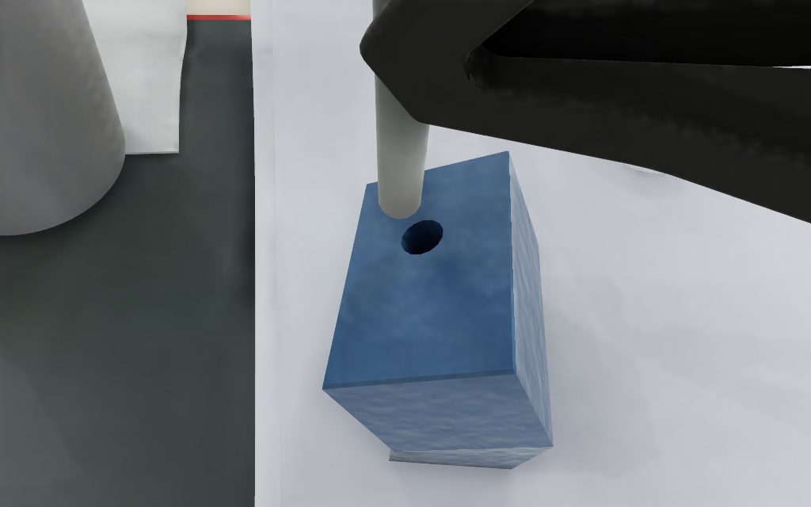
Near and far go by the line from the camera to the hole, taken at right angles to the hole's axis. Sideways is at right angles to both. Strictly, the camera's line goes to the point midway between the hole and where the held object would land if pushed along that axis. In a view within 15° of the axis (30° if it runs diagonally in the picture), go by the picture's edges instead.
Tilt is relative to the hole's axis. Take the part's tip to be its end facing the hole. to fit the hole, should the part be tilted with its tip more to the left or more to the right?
right
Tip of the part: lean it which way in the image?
Right
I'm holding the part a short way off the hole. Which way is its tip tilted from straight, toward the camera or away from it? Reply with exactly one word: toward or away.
away
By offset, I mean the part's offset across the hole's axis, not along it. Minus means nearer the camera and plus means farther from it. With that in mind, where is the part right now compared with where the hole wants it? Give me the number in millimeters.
+3 mm
